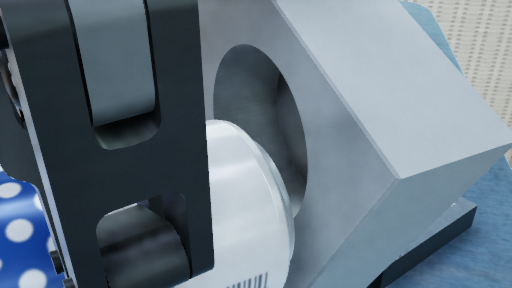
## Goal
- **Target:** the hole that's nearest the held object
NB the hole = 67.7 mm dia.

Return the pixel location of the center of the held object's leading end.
(256, 204)

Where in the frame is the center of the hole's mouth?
(254, 136)

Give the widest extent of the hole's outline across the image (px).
185

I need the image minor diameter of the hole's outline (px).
86

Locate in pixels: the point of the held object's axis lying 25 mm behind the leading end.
(191, 224)

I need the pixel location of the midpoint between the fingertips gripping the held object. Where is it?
(101, 281)

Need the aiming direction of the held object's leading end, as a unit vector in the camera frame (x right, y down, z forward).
[0.86, -0.21, 0.46]

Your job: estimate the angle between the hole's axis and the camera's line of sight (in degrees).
62.6

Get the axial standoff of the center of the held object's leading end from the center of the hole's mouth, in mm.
8.4

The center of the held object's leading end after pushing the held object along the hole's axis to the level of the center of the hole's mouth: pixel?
(276, 198)

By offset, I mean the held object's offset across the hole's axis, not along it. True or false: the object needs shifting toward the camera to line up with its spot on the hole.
False
